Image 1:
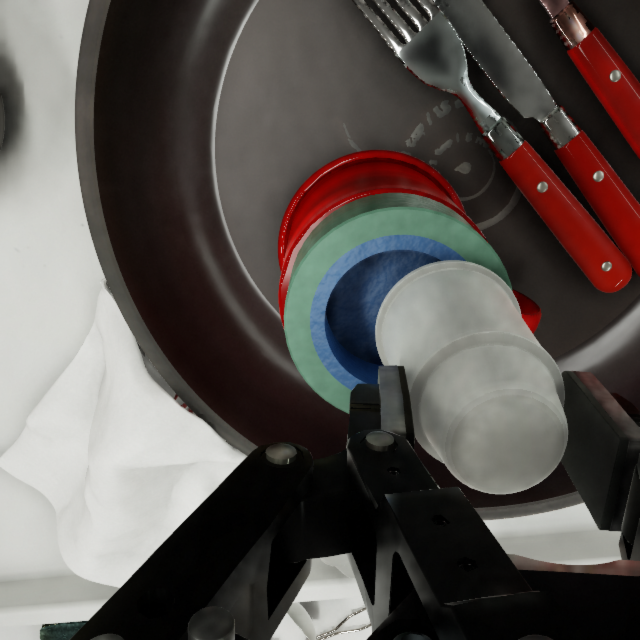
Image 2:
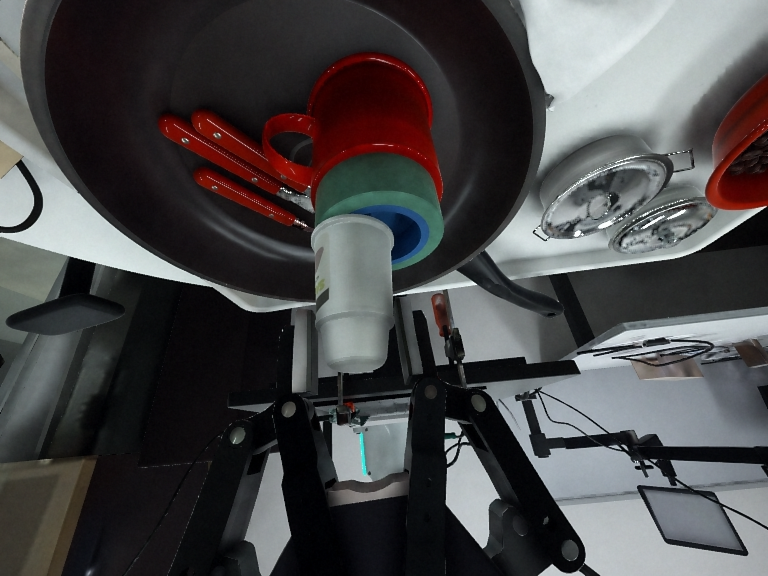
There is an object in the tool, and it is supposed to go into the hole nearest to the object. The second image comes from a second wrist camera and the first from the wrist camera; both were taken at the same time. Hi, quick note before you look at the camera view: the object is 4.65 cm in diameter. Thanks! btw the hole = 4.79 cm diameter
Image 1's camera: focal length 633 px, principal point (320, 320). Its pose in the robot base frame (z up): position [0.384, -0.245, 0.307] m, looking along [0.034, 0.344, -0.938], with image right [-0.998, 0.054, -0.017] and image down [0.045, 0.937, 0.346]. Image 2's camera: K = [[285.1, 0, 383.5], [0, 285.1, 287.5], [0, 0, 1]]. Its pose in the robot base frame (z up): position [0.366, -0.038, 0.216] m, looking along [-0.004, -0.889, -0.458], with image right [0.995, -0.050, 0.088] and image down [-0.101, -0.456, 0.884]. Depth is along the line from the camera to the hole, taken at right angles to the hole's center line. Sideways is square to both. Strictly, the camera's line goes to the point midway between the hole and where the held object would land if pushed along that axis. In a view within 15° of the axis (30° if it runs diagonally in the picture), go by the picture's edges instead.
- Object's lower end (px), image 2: (353, 241)
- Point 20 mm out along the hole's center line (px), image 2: (383, 269)
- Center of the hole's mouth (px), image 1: (398, 322)
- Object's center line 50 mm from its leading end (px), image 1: (484, 402)
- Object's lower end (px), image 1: (447, 329)
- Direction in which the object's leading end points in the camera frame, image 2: [-0.07, -0.89, 0.46]
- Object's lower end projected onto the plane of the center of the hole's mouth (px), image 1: (446, 328)
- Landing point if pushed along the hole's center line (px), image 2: (353, 239)
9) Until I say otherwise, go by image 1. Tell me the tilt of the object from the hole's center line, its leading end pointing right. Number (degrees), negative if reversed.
-1
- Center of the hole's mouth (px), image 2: (380, 240)
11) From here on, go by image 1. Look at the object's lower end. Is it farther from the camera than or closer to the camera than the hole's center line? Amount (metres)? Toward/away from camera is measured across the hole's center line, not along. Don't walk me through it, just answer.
Farther, 0.008 m
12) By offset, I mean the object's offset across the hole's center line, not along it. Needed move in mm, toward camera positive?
8 mm
